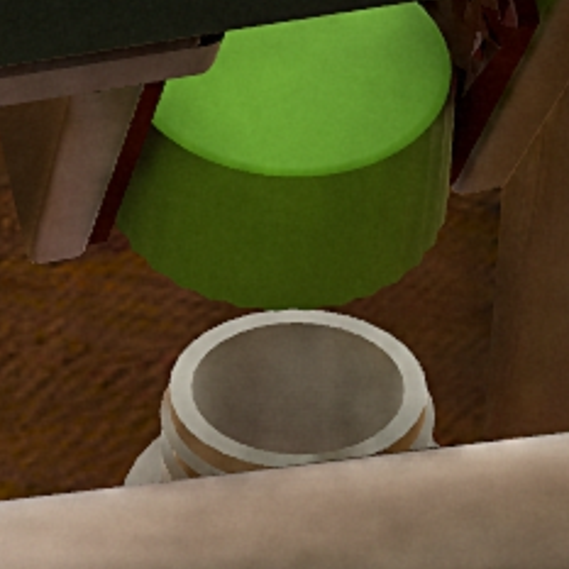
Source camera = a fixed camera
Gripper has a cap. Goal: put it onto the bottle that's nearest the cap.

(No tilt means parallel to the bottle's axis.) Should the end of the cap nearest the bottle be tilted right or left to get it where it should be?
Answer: right
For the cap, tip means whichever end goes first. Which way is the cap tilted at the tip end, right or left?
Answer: Left
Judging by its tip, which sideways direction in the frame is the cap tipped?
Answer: Left
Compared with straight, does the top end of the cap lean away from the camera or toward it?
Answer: toward
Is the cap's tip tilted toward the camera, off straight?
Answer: No.
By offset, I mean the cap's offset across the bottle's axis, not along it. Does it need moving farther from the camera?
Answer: Yes.
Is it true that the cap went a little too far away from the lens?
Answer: No
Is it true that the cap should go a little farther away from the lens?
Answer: Yes
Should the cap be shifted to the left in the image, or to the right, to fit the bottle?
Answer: It should be shifted to the right.
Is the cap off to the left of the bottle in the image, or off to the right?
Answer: It's off to the left.
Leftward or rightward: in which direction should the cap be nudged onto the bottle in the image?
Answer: Rightward
